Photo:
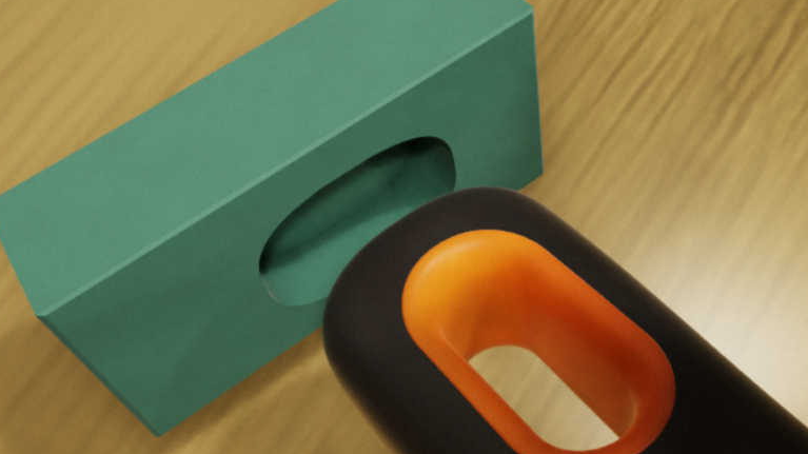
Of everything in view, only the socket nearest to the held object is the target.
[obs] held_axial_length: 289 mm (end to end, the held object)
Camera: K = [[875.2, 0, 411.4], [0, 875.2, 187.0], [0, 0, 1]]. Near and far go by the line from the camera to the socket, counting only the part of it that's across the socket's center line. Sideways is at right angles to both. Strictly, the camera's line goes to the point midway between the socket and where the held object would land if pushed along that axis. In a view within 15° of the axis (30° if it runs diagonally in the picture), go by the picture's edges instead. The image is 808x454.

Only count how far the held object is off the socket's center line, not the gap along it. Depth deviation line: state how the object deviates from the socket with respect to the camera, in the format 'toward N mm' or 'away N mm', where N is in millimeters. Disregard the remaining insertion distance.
toward 11.1 mm

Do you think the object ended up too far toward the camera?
Yes
